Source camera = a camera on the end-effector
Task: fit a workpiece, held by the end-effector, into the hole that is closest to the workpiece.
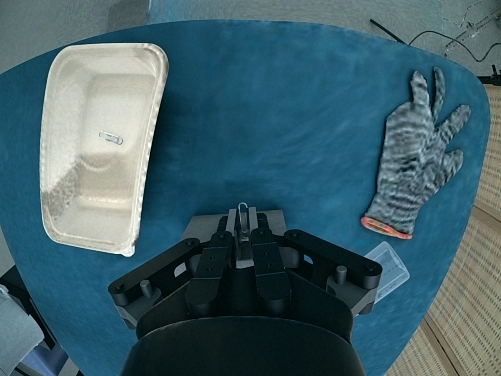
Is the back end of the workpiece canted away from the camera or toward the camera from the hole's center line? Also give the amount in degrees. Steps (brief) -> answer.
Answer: If it were straight, the workpiece would be seen about 60° from end-on
It's seen about 61° from end-on
Its back end leans 61 - 60 = 1° away from the camera, so its leading end points toward the camera
So: away, 1 degree
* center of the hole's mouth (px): (243, 239)
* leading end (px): (245, 238)
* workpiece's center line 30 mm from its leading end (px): (241, 202)
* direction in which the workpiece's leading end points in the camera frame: [0.09, 0.95, 0.30]
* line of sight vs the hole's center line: 60 degrees
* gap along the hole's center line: 1.1 mm
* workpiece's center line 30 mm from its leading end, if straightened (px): (241, 202)
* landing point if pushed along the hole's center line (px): (245, 239)
